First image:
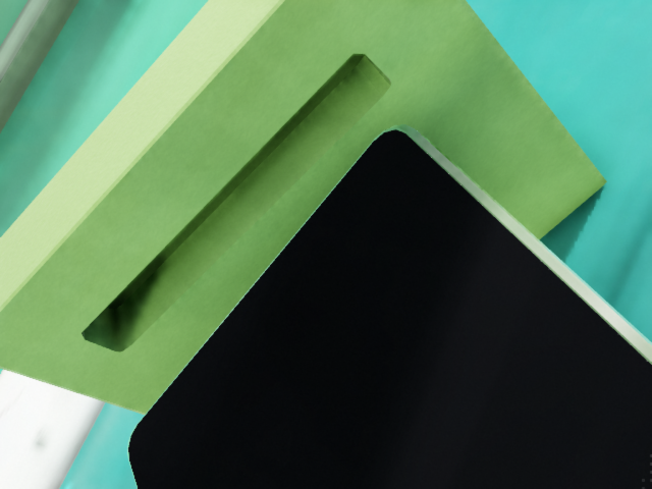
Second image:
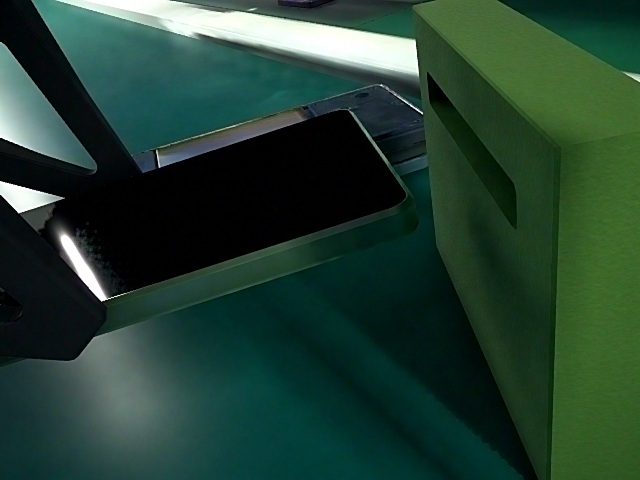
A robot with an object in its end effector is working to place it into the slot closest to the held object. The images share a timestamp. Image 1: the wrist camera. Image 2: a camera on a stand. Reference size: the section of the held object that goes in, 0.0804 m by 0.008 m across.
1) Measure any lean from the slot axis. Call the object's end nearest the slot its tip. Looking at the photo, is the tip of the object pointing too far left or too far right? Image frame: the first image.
It's pointing too far left.
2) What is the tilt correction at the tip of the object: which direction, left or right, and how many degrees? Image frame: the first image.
Right, 7°
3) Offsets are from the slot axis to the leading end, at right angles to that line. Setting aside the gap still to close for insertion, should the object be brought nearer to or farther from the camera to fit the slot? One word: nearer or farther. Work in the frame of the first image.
nearer
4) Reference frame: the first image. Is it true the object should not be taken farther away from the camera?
Yes
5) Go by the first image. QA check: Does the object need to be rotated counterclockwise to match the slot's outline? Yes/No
No
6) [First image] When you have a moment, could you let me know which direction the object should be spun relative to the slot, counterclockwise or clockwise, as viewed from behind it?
Clockwise
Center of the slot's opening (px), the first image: (228, 217)
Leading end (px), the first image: (259, 293)
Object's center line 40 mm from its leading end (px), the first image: (364, 473)
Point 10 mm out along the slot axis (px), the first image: (239, 247)
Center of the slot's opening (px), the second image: (462, 135)
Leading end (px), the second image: (380, 154)
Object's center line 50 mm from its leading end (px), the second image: (206, 211)
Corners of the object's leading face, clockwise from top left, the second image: (350, 106), (417, 196), (424, 227), (356, 127)
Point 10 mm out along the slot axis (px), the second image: (426, 142)
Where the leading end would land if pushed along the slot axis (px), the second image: (462, 137)
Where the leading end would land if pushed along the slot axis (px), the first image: (230, 218)
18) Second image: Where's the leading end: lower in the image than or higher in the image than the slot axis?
Lower
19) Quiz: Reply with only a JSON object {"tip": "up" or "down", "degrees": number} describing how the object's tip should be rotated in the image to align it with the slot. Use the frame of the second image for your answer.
{"tip": "down", "degrees": 7}
